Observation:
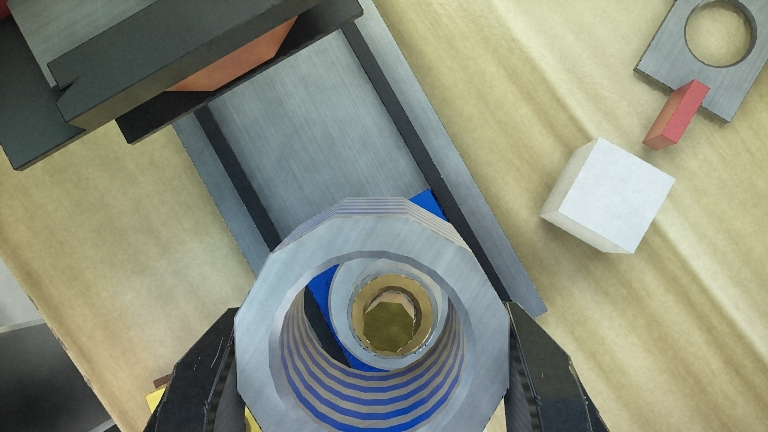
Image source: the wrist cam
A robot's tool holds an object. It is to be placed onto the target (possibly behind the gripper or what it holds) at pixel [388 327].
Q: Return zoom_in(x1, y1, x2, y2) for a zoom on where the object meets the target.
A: zoom_in(210, 112, 530, 432)
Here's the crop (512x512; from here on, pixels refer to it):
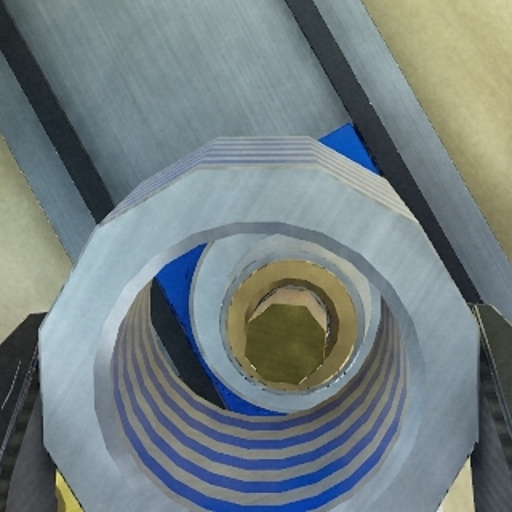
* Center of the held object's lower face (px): [265, 301]
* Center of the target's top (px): [285, 344]
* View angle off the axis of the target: 6.4°
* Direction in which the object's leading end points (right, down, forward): [0.00, -0.09, 1.00]
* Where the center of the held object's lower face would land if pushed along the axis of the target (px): [267, 298]
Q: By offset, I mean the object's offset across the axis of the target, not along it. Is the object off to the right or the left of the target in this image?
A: The left
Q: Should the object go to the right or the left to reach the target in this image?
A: The right
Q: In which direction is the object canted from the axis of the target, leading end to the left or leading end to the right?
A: Left
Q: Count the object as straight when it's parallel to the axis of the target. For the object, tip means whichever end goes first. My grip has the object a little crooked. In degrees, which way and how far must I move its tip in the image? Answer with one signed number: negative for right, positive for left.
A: -1.8°
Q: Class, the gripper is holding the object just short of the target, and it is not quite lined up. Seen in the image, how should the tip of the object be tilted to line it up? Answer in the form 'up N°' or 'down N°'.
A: down 7.2°
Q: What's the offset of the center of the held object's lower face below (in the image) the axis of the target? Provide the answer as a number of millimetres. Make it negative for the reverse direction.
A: -6.5
